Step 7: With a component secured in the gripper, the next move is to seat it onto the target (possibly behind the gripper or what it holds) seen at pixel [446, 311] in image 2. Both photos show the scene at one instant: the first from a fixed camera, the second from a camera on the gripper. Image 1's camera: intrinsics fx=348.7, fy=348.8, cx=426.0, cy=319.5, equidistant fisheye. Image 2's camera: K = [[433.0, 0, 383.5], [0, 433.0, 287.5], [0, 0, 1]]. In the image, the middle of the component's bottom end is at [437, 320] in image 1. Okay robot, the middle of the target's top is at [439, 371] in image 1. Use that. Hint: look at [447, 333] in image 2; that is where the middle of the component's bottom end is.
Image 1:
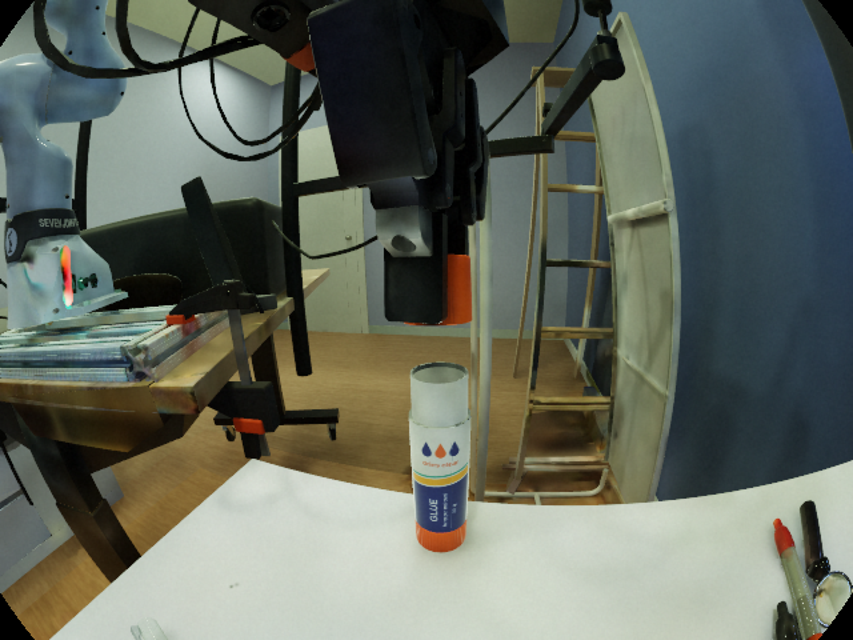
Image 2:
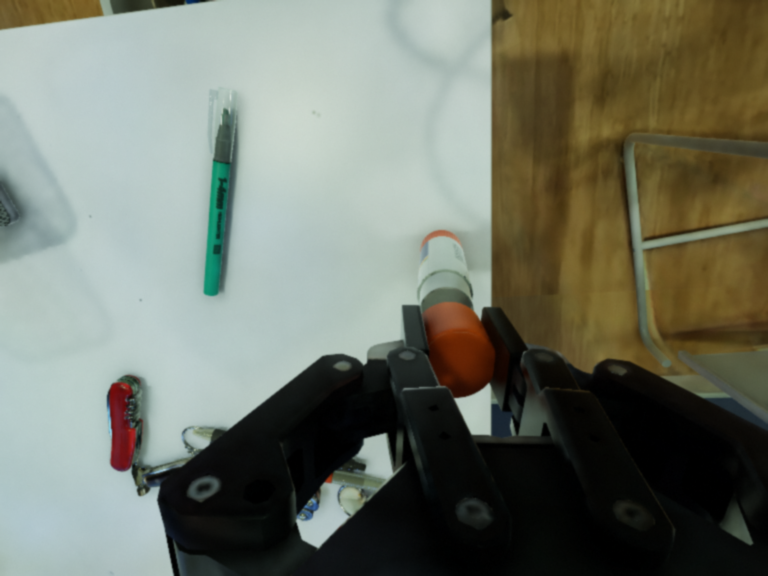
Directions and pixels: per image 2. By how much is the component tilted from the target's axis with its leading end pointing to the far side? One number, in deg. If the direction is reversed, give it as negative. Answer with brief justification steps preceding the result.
Leading end at [447, 333]
20 mm back along its center line: [455, 358]
If it were straight, that would be at [450, 359]
The difference has a component of 1.2 px to the near side
At about 2.46 px/mm, that's 1.2 / 2.46 = 0.5 mm
Its back end leans asin(0.5 / 20) = 1° that way, so its leading end points to the far side
Final answer: 1
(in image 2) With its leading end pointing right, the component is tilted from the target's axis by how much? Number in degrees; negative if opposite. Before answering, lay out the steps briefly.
Leading end at [447, 333]
20 mm back along its center line: [455, 358]
If it were straight, that would be at [450, 359]
The difference has a component of 5.8 px right
At about 2.85 px/mm, that's 5.8 / 2.85 = 2.0 mm
Its back end leans asin(2.0 / 20) = 6° that way, so its leading end points left
Final answer: -6
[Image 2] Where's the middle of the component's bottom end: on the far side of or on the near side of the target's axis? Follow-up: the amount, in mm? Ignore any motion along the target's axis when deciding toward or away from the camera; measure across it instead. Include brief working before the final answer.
Image 2: leading end at [447, 333], target at [446, 311]
Image 1: leading end at [437, 320], target at [439, 371]
Let g be the gap along the axis, d the offset away from image 2's camera, and s the offset to the right in image 2
s ≈ -0.2 mm
In image 2 it looks 8.7 mm out along the axis: 0.42 g + 0.91 d = 8.7
In image 1 it looks 19.9 mm out along the axis: 0.93 g - 0.06 d + 0.37 s = 19.9
Solving: g = 21.5 mm, d = -0.3 mm
Final answer: near side, 0.3 mm
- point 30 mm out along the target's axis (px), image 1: [437, 299]
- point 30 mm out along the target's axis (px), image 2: [449, 344]
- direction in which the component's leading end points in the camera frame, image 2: [0.00, -0.33, 0.94]
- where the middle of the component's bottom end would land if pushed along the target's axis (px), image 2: [445, 311]
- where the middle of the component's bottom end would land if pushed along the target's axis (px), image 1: [438, 372]
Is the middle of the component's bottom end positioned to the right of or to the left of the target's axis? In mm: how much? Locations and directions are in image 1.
left, 0.3 mm
